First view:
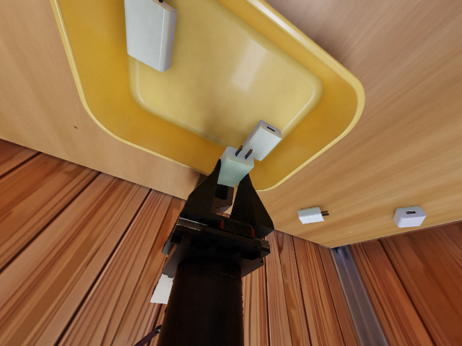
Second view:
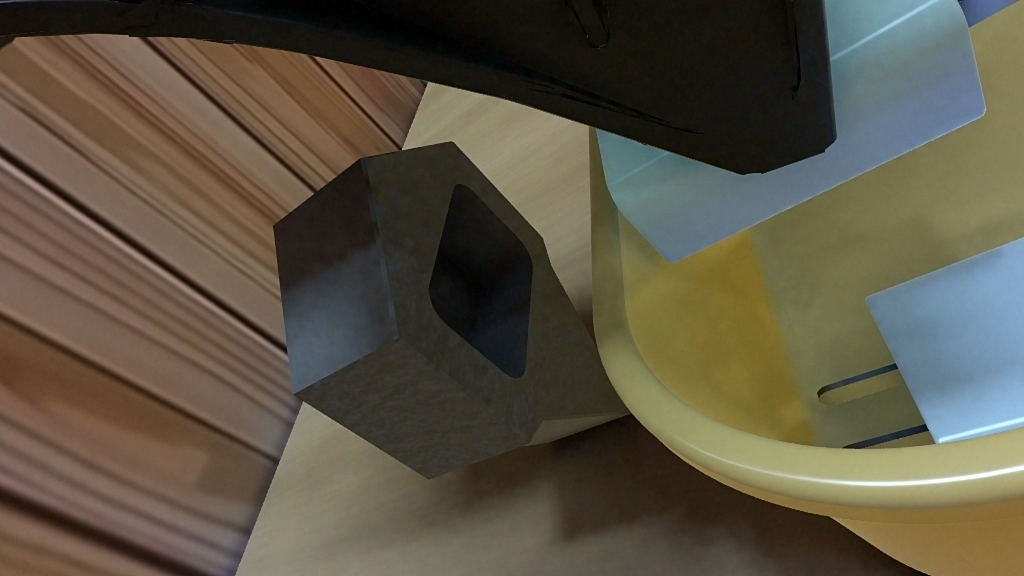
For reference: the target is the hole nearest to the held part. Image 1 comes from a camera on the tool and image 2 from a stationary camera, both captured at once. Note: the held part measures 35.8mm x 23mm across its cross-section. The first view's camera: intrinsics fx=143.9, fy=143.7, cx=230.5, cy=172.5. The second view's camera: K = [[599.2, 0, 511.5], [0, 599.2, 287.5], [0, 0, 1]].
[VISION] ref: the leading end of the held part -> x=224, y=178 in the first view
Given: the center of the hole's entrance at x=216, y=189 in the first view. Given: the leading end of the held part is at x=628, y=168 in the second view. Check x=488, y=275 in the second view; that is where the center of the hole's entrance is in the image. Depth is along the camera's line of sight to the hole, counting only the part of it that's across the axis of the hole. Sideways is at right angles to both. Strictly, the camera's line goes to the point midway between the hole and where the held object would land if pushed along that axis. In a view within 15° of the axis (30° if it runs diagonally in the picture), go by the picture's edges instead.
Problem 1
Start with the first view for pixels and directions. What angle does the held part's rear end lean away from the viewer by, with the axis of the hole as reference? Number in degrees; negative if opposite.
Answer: 0

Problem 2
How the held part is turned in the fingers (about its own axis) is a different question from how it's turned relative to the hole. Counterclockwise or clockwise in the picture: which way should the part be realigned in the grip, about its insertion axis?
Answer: clockwise

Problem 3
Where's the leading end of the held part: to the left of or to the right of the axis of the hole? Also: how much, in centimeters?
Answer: Left, 0.01 cm

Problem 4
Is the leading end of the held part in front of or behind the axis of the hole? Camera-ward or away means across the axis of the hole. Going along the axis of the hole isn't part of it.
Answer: In front

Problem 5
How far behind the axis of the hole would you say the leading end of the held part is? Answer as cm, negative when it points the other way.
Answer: -0.49

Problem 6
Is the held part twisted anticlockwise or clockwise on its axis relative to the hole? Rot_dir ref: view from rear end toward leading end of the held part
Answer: Anticlockwise

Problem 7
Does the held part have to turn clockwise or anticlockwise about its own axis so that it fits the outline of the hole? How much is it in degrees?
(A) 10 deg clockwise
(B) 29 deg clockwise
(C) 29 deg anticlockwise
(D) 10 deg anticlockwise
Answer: A

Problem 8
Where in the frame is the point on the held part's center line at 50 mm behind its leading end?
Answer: x=241, y=155

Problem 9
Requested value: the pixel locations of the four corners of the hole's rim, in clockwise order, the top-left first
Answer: x=206, y=177, x=229, y=186, x=226, y=201, x=201, y=192

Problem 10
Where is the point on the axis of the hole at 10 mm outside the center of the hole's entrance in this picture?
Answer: x=218, y=185

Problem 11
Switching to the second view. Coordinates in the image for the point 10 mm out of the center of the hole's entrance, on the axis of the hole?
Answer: x=525, y=255

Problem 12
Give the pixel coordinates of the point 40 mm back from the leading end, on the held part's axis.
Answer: x=860, y=33

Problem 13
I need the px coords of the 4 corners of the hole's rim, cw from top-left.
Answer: x=457, y=174, x=533, y=254, x=523, y=389, x=423, y=305

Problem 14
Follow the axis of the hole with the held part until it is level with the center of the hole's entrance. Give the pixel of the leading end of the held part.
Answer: x=475, y=256

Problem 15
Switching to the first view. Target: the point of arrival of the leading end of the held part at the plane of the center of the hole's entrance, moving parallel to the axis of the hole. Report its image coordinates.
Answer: x=214, y=191

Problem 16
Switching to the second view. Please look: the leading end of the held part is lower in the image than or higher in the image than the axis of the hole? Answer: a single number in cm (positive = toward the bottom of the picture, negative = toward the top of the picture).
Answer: -0.48

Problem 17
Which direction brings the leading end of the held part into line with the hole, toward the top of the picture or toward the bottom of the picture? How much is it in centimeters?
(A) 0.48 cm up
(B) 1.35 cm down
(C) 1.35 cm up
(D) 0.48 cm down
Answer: D
